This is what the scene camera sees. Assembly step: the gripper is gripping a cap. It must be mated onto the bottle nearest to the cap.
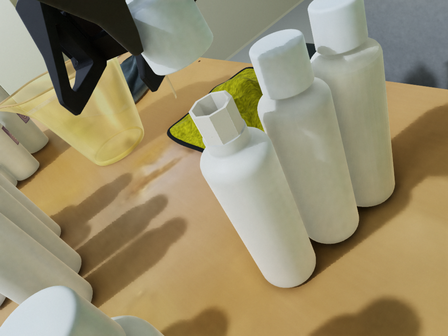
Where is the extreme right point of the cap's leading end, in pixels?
[212, 34]
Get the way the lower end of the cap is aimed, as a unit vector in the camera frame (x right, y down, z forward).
[0.45, 0.63, 0.63]
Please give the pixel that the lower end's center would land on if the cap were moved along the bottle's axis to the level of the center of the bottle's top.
[211, 110]
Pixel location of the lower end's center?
[183, 53]
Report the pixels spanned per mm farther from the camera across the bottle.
1.1
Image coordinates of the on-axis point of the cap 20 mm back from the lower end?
[150, 1]
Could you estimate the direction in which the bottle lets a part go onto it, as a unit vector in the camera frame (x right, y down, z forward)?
[0.37, 0.70, 0.61]
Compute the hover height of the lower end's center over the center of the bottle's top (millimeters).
25.8 mm
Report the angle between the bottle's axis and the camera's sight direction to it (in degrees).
63 degrees
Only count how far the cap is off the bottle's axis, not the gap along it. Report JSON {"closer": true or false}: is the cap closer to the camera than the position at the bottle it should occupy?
{"closer": true}
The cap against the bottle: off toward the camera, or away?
toward the camera
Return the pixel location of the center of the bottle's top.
[209, 103]
